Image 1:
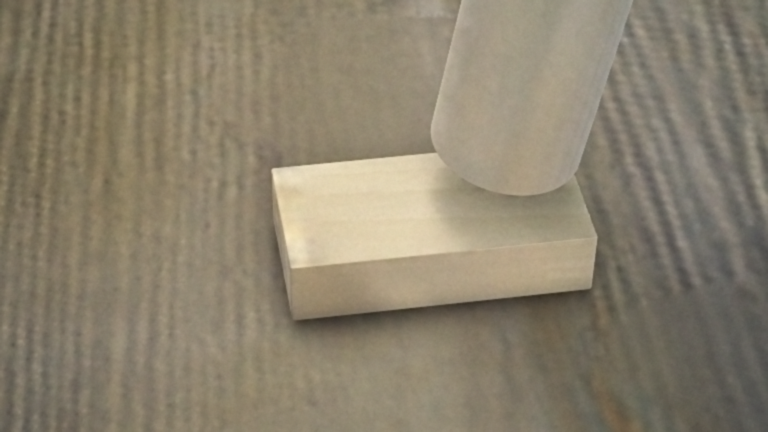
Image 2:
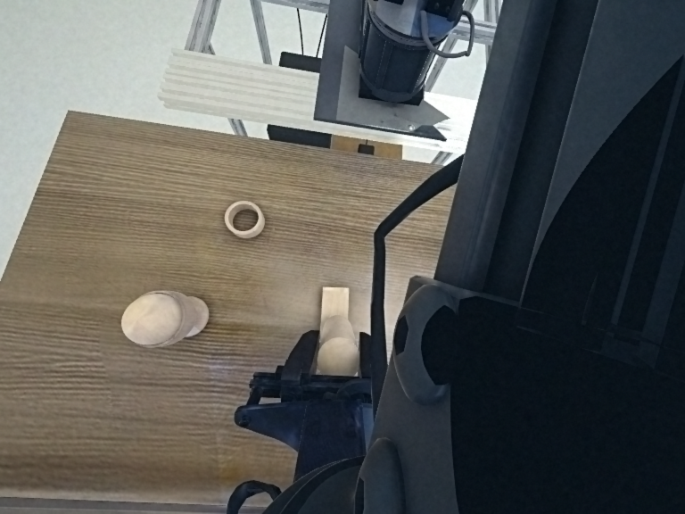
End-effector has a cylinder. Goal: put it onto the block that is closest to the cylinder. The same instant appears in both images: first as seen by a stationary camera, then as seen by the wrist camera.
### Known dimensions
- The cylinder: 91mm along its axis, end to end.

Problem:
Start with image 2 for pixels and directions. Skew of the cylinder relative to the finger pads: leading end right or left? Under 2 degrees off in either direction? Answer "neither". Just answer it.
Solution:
neither
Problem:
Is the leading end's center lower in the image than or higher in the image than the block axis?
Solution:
lower
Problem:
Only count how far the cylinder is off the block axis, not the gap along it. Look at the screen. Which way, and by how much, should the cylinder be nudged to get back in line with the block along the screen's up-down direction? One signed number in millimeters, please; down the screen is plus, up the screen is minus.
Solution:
-14.9 mm
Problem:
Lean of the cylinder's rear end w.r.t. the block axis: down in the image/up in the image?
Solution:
down
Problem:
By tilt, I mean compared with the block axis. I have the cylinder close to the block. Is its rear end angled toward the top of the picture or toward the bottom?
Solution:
Bottom
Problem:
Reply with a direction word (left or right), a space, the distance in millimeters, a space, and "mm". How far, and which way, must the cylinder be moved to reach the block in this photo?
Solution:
left 2.1 mm
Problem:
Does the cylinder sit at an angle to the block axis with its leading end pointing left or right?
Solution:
right
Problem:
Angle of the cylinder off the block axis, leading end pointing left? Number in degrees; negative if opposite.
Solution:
-4.3
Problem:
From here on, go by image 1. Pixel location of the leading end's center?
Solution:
(505, 141)
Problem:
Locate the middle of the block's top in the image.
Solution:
(431, 201)
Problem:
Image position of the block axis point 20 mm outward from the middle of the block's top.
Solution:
(434, 122)
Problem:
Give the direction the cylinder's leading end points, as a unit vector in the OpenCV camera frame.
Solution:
[-0.16, 0.70, 0.70]
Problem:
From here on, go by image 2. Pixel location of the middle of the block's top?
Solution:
(334, 314)
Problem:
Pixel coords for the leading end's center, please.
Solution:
(337, 329)
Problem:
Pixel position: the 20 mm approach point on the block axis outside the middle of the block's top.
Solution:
(336, 315)
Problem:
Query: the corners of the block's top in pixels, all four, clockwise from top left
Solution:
(322, 286), (349, 287), (347, 343), (319, 343)
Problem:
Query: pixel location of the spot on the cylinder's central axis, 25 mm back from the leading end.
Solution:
(337, 335)
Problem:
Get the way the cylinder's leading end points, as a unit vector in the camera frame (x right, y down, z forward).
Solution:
[-0.03, 0.07, 1.00]
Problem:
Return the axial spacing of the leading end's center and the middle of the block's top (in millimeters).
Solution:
11.4
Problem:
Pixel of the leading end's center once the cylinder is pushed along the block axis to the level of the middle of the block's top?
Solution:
(336, 328)
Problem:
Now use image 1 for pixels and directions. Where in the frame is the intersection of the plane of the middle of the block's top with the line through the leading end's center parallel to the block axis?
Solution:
(502, 185)
